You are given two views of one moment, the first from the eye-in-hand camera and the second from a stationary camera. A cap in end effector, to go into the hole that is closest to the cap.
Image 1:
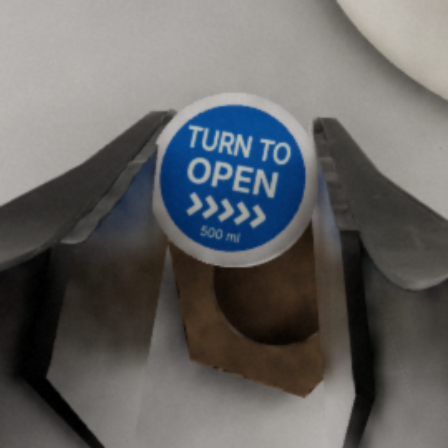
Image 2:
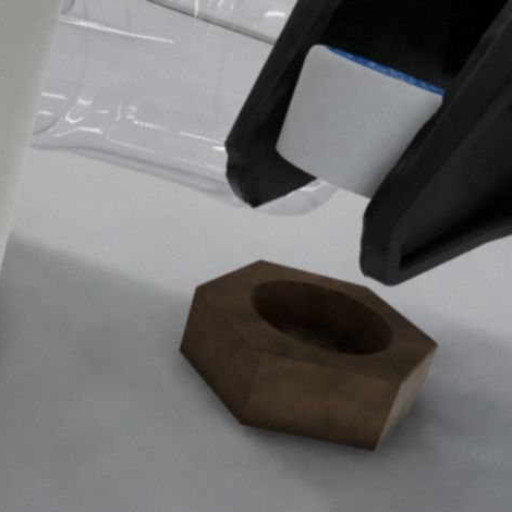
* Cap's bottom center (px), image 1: [239, 186]
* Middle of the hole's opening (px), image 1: [276, 274]
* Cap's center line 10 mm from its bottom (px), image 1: [235, 181]
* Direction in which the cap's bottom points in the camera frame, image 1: [0.03, 0.26, 0.96]
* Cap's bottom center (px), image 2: [357, 176]
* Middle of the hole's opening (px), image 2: [322, 315]
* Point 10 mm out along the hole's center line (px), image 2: [337, 272]
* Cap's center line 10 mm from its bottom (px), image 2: [377, 121]
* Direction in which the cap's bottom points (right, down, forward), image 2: [-0.35, 0.88, 0.33]
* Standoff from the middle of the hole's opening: 0.0342 m
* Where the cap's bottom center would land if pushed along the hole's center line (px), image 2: [301, 343]
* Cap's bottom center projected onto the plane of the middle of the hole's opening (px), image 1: [248, 208]
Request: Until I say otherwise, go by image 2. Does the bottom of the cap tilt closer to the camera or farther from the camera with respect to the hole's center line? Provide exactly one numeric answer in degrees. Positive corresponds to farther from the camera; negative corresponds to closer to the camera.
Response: -3
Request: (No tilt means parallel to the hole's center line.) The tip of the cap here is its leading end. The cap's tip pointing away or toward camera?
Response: toward
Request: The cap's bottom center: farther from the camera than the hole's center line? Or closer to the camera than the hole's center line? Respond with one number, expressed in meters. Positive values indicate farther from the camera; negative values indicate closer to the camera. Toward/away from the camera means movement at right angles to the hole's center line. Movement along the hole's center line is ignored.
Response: -0.0164
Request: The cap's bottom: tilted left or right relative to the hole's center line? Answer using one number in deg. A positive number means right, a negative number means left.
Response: -2
